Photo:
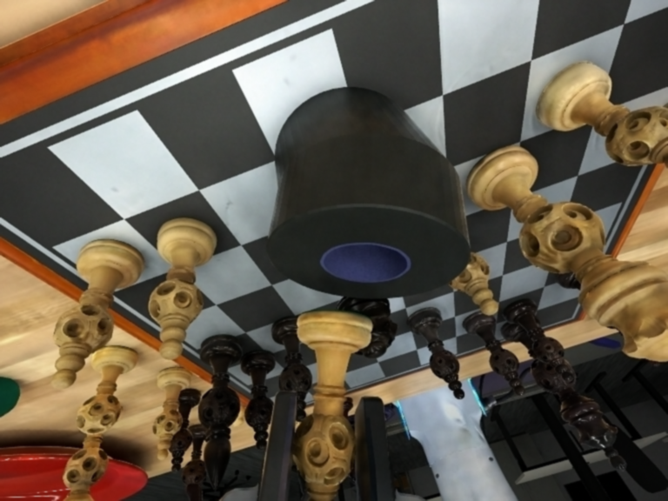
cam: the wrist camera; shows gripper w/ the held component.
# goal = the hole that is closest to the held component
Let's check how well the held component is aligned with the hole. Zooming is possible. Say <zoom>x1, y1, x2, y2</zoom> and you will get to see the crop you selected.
<zoom>130, 131, 500, 501</zoom>
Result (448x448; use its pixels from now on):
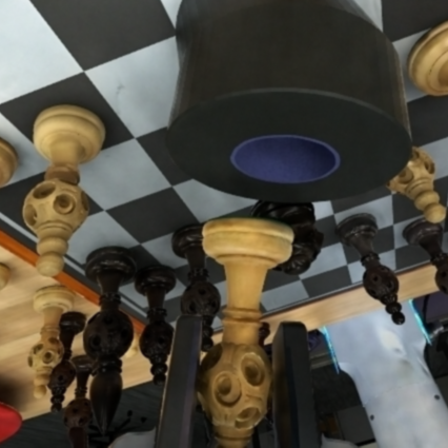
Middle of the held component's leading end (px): [248, 227]
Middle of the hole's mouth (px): [284, 161]
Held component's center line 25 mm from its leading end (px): [243, 311]
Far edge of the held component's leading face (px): [249, 237]
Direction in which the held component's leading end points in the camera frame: [0.07, -0.90, 0.43]
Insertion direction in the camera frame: [0.08, -0.88, 0.48]
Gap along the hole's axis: 17 mm
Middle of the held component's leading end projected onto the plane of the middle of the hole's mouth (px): [252, 178]

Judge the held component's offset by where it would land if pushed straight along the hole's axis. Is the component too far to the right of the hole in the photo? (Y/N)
N

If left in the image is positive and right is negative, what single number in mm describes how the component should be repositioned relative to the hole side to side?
-10 mm

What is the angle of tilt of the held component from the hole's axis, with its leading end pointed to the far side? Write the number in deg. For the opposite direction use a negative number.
-3

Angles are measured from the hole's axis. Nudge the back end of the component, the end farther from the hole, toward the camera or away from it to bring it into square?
Toward the camera

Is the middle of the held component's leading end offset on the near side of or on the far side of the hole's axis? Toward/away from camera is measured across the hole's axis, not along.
Far side

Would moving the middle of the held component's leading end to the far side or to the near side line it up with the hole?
Near side

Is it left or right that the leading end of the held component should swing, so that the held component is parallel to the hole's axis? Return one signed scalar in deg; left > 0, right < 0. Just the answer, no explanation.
-1
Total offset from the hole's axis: 18 mm
